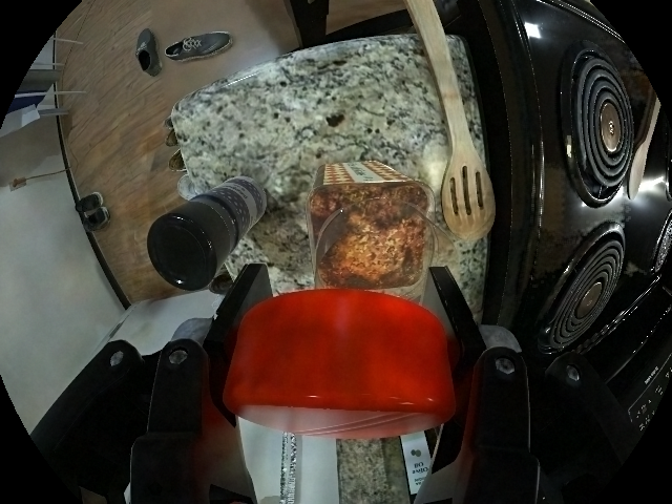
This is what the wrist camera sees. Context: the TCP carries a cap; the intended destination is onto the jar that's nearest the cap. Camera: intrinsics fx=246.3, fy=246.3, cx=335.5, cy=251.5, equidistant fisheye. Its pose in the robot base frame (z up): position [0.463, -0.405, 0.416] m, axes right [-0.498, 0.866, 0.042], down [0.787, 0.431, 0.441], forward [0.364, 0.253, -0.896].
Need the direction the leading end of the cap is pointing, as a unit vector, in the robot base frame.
[-0.27, -0.04, -0.96]

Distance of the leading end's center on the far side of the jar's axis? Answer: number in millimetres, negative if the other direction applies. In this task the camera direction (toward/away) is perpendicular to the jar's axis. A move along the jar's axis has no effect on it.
3.0

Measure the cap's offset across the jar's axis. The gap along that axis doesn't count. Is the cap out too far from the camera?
Yes

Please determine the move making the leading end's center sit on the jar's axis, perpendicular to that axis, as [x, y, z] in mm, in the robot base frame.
[-15.2, 11.5, 0.0]

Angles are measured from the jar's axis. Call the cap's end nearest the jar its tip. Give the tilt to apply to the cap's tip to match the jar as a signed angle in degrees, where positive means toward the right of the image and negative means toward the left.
-9°

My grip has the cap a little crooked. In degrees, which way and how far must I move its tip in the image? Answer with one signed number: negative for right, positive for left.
9°

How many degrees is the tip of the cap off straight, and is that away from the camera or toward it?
13°, toward the camera

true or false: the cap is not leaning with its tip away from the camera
true

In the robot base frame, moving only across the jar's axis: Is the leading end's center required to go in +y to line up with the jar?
yes

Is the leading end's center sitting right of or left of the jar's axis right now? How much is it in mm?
left, 18.8 mm
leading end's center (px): (341, 351)
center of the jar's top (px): (391, 290)
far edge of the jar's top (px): (398, 340)
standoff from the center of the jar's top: 18.8 mm
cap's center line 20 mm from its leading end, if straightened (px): (346, 415)
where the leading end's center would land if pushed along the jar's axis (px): (338, 309)
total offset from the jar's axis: 19.1 mm
